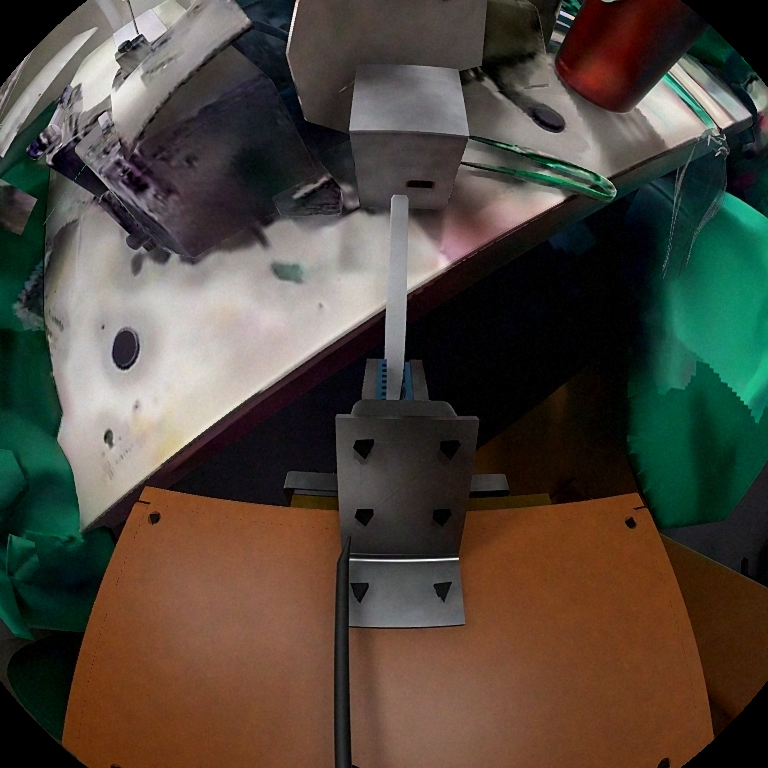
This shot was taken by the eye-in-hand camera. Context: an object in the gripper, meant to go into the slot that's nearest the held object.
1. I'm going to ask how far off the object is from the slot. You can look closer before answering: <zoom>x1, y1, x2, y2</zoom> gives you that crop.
<zoom>360, 140, 470, 250</zoom>
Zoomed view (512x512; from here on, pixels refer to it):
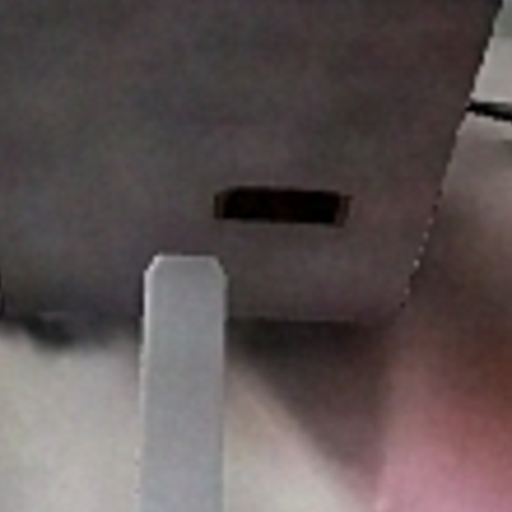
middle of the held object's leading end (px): (185, 257)
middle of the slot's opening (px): (281, 205)
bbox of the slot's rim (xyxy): [223, 189, 339, 223]
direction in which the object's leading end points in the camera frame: [0.02, -0.96, -0.27]
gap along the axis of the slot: 0.87 cm
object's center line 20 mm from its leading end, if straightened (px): (184, 426)
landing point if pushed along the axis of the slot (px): (186, 191)
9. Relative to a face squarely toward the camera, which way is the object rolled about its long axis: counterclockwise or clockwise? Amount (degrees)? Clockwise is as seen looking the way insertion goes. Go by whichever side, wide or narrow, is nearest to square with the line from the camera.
clockwise, 2 degrees
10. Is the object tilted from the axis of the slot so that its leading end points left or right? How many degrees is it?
right, 1 degree
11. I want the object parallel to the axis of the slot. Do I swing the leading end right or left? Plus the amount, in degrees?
left, 1 degree
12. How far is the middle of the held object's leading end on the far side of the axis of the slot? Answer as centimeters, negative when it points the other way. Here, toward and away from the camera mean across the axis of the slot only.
-0.27
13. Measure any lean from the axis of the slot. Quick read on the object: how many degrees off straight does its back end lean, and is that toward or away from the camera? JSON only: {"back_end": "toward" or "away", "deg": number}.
{"back_end": "away", "deg": 16}
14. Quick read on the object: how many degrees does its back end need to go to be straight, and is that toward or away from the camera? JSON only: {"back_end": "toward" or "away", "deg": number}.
{"back_end": "toward", "deg": 16}
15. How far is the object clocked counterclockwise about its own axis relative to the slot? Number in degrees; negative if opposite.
-1
